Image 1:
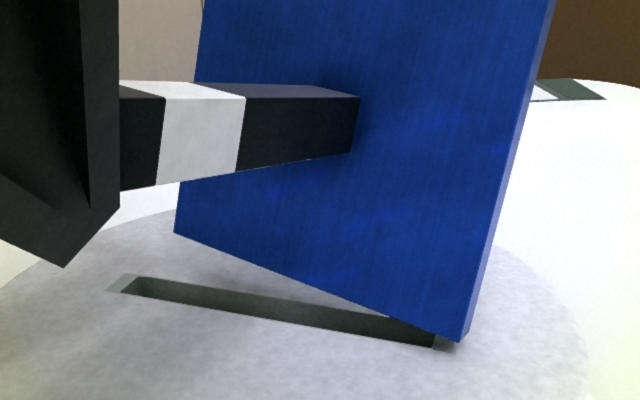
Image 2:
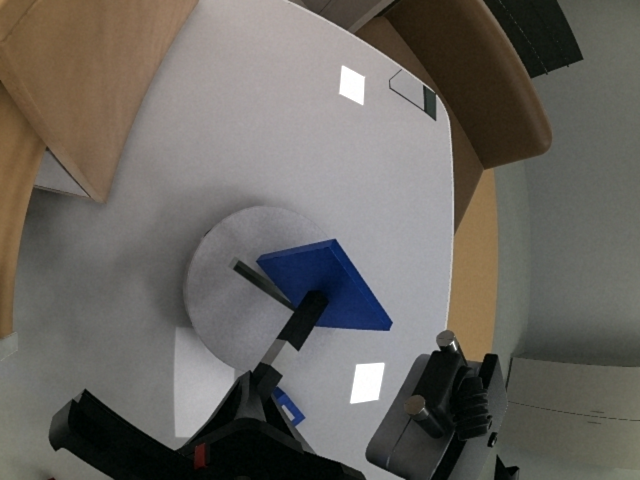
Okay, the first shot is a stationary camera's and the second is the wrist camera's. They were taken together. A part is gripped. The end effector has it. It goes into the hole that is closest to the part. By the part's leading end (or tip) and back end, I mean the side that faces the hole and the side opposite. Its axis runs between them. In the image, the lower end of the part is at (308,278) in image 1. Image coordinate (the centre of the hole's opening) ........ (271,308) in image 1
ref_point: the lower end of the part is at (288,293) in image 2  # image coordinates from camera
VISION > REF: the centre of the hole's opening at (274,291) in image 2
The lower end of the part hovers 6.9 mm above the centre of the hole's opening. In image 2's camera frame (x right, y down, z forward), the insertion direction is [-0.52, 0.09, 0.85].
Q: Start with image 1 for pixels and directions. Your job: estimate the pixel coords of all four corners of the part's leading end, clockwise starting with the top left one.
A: (172,233), (191,227), (469,332), (458,344)
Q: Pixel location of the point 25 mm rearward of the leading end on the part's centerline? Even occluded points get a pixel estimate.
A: (328,175)
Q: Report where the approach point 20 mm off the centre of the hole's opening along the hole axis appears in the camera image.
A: (267,231)
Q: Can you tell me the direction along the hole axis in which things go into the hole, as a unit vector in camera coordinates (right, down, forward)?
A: [0.01, 0.92, 0.39]
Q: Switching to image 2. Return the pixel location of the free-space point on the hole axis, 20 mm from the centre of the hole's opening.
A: (284,293)
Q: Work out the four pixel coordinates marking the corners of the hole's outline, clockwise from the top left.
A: (239,259), (311,311), (306,320), (232,269)
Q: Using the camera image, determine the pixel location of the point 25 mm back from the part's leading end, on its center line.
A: (309,292)
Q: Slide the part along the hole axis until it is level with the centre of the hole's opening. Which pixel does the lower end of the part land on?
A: (284,292)
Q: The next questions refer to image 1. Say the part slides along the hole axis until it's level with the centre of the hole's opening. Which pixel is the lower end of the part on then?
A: (308,304)
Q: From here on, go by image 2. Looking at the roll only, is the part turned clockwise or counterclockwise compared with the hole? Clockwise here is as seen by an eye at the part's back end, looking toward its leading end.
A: clockwise
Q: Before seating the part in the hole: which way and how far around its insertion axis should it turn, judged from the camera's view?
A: counterclockwise 11°
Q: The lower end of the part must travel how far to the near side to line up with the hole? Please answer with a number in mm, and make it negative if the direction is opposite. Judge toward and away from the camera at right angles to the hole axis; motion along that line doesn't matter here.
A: +9
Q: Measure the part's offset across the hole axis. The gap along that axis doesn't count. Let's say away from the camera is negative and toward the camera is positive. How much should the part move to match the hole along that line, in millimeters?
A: +9 mm
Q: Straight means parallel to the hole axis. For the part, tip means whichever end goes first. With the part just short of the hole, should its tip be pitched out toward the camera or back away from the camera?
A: Back away from the camera
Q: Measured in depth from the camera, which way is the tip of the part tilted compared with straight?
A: Toward the camera
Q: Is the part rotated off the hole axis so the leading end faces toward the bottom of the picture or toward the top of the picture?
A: down
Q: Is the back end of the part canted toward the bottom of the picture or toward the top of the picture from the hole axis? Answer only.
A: up
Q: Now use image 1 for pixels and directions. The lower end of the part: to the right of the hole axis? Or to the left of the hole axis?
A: right
